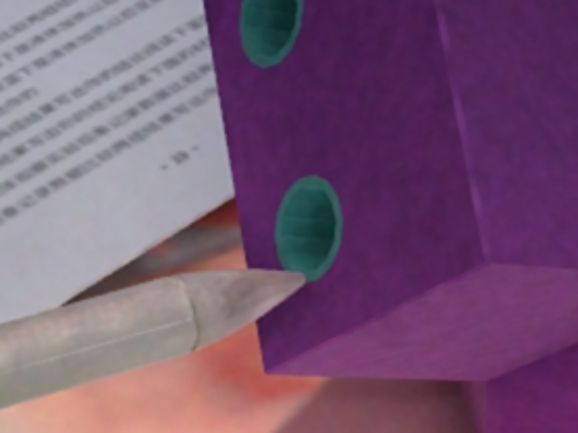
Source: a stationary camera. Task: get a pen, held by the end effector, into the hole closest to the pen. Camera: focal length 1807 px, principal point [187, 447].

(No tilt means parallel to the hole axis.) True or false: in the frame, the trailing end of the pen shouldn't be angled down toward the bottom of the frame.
True

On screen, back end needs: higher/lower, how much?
Higher, 18°

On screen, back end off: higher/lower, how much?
Lower, 18°

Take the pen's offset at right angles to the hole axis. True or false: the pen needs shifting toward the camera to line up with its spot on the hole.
False

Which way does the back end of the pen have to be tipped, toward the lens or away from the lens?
Toward the lens

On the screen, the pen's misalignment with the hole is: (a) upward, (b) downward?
(b) downward

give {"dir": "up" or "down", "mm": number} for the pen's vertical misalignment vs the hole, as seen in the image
{"dir": "down", "mm": 6.5}

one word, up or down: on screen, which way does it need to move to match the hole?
up
